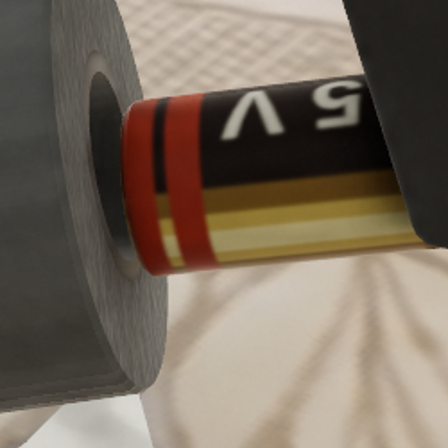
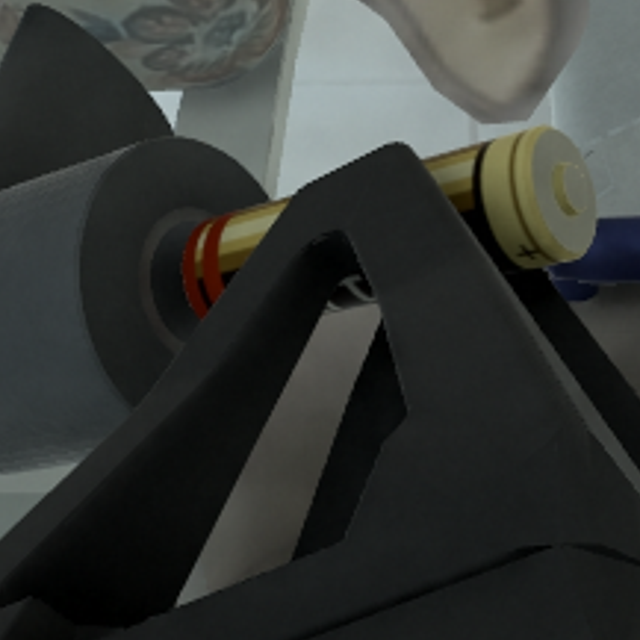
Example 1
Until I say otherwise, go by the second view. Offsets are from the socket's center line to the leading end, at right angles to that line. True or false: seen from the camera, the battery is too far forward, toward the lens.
False
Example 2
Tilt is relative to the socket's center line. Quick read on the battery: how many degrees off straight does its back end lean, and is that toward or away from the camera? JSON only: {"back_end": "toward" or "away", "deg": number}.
{"back_end": "away", "deg": 3}
